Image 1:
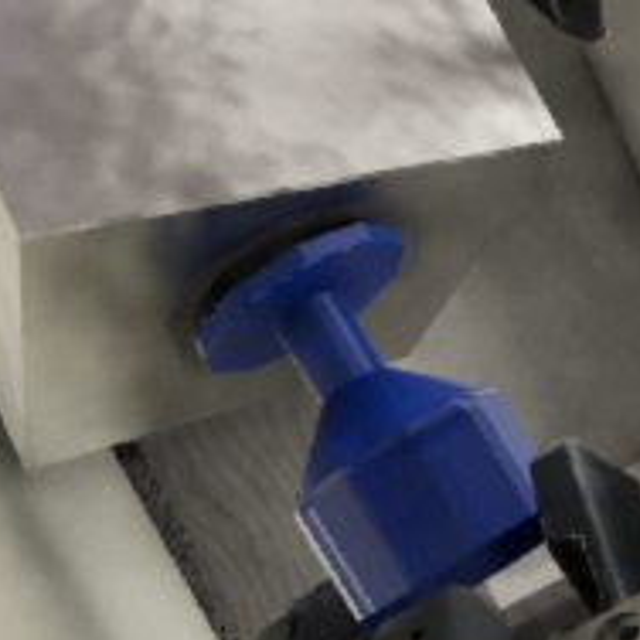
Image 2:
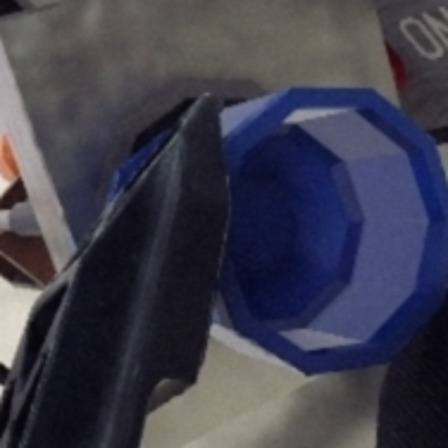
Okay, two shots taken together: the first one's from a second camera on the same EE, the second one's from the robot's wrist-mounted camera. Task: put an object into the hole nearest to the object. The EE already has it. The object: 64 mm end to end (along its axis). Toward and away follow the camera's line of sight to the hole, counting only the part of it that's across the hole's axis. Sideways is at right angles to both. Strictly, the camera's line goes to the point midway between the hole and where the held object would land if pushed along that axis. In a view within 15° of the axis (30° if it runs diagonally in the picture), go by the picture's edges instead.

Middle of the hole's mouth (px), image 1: (296, 289)
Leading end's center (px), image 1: (296, 293)
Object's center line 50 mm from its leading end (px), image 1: (434, 518)
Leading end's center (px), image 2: (198, 226)
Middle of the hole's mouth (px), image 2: (216, 193)
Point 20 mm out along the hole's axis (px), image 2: (250, 204)
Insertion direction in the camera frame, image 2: [-0.48, -0.09, 0.87]
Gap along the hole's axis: 0.005 m
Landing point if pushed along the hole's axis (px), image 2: (191, 223)
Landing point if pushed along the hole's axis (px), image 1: (285, 272)
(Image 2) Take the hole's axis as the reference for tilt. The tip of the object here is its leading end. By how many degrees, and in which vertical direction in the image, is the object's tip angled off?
8° down
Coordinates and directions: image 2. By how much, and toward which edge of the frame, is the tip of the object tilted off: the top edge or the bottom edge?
8° toward the bottom edge
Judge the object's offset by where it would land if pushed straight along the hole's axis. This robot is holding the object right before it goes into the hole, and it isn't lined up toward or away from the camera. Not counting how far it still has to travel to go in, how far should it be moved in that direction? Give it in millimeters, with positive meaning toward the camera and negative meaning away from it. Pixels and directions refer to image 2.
-3 mm
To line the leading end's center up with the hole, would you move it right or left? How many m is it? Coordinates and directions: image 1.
0.000 m
